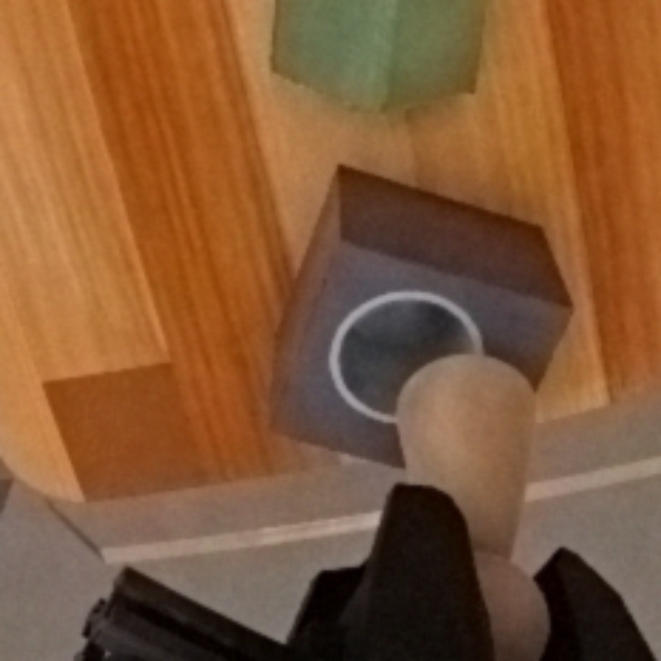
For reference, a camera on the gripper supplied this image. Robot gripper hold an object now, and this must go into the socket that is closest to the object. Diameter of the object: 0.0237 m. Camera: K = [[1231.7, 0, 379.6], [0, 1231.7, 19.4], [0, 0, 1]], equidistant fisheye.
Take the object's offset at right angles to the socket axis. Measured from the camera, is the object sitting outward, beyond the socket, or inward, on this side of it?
Outward
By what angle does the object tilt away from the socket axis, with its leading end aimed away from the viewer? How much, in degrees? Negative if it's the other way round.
-3.0
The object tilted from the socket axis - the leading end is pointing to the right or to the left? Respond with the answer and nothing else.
right
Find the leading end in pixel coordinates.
(466, 412)
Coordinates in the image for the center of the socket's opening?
(407, 359)
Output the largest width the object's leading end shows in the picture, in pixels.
141 px
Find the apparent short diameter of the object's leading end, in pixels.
113 px
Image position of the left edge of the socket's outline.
(339, 369)
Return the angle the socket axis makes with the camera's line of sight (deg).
29.7°
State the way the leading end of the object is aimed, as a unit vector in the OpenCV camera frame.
[0.04, -0.30, 0.95]
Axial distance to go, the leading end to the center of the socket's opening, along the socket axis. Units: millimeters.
18.2 mm
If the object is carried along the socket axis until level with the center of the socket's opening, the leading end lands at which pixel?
(456, 359)
